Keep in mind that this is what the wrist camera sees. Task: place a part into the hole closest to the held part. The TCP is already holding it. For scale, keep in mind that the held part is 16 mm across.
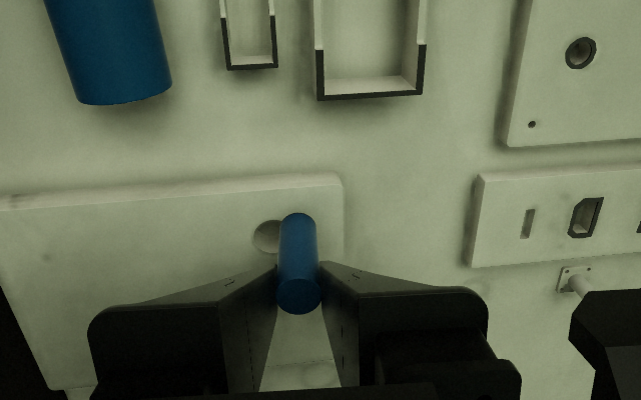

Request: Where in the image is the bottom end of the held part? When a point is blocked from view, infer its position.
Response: x=298, y=228
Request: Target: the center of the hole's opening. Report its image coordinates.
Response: x=273, y=236
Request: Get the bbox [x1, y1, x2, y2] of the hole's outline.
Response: [253, 220, 293, 252]
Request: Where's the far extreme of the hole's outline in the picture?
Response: x=275, y=252
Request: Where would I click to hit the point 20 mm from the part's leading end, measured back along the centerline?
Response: x=298, y=252
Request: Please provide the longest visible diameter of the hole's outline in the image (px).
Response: 39
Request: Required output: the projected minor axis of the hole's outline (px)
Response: 32
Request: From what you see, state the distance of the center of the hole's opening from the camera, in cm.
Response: 20.9 cm
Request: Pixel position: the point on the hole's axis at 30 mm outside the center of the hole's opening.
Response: x=276, y=280
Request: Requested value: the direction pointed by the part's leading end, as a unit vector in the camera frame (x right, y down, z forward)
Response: [-0.05, -0.42, 0.91]
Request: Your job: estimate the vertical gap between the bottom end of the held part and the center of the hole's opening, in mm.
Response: 1.3
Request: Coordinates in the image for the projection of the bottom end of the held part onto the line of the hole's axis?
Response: x=273, y=238
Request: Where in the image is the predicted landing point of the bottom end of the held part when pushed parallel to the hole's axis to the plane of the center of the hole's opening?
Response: x=297, y=226
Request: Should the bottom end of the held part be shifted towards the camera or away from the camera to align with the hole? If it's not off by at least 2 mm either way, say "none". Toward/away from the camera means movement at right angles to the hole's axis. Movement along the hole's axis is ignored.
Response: Away
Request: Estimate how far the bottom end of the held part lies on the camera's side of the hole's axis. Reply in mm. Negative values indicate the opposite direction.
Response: +3.9
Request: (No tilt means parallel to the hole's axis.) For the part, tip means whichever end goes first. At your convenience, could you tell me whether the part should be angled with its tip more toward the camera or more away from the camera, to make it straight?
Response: Toward
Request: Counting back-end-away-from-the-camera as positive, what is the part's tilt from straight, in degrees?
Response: -5 degrees
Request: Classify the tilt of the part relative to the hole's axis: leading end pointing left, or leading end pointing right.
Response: Right
